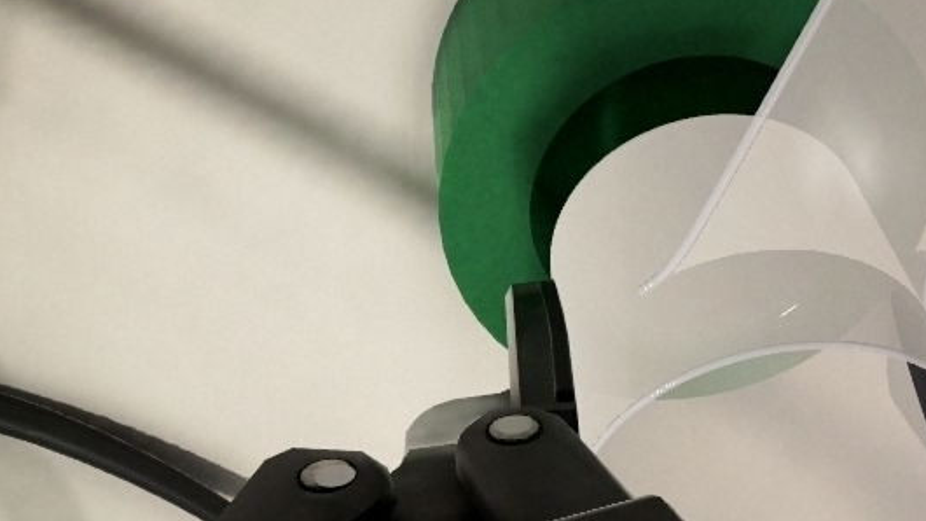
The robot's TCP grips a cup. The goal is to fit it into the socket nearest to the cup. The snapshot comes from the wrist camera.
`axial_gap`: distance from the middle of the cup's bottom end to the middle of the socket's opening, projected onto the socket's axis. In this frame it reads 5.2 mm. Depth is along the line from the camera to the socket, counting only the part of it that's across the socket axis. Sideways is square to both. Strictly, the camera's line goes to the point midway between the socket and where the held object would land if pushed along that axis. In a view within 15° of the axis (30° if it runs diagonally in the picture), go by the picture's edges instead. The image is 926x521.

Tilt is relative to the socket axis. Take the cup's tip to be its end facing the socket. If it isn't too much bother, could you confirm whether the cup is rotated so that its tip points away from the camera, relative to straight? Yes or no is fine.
No
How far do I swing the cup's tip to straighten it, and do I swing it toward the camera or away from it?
6°, away from the camera
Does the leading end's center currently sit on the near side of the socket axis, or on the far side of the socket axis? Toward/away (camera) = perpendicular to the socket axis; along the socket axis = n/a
far side
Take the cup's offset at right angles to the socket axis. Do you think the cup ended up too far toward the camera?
No
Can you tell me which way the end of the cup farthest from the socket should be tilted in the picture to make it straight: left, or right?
Right
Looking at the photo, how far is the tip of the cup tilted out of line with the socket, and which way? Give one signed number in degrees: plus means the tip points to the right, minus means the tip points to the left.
3°
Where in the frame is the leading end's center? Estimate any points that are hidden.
(702, 236)
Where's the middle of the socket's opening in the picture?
(690, 205)
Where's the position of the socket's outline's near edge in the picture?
(636, 69)
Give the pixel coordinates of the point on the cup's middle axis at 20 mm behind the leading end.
(730, 331)
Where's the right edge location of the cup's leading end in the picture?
(849, 184)
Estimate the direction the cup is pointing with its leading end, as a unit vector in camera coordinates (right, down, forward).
[-0.05, -0.63, 0.77]
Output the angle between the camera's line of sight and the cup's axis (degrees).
40
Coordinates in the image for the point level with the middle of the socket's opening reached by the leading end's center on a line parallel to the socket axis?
(695, 218)
